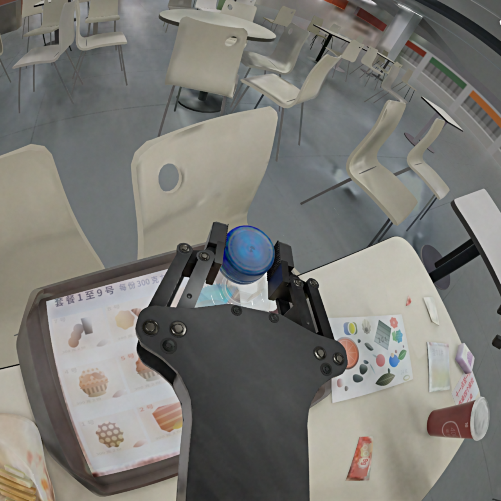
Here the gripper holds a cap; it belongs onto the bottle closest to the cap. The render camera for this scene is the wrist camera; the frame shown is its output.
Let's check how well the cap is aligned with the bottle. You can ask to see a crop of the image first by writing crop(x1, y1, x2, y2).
crop(180, 230, 310, 360)
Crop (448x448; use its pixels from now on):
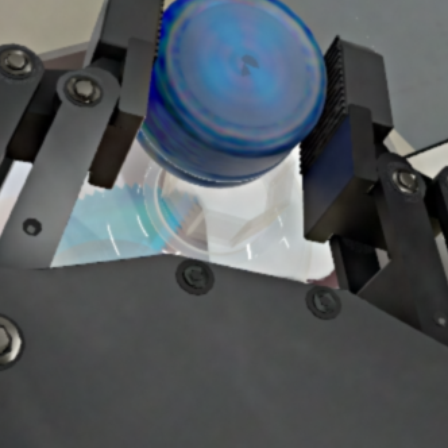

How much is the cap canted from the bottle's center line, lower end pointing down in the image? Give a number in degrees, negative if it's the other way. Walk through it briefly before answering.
Lower end at (209, 104)
10 mm back along its center line: (229, 81)
If it were straight, that would be at (226, 77)
The difference has a component of 3.1 px down in the image
At about 5.23 px/mm, that's 3.1 / 5.23 = 0.6 mm
Its top leans asin(0.6 / 10) = 3° that way, so its lower end points up in the image
Answer: -3

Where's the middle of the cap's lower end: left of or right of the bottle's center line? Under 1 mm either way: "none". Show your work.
Lower end at (209, 104), bottle at (237, 166)
Gap along the axis ≈ 25.3 mm
Pushed straight on, it lands at (175, 160)
Its miss has a component of 62.4 px left
Scale that way ≈ 4.81 px/mm
Offset = 62.4 / 4.81 = 13.0 mm
Answer: left

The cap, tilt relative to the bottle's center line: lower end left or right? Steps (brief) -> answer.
Lower end at (209, 104)
10 mm back along its center line: (229, 81)
If it were straight, that would be at (226, 77)
The difference has a component of 3.3 px right
At about 5.84 px/mm, that's 3.3 / 5.84 = 0.6 mm
Its top leans asin(0.6 / 10) = 3° that way, so its lower end points left
Answer: left

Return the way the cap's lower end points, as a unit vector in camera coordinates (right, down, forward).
[-0.36, 0.42, 0.84]

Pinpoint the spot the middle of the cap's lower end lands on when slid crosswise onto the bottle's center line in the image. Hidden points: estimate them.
(279, 111)
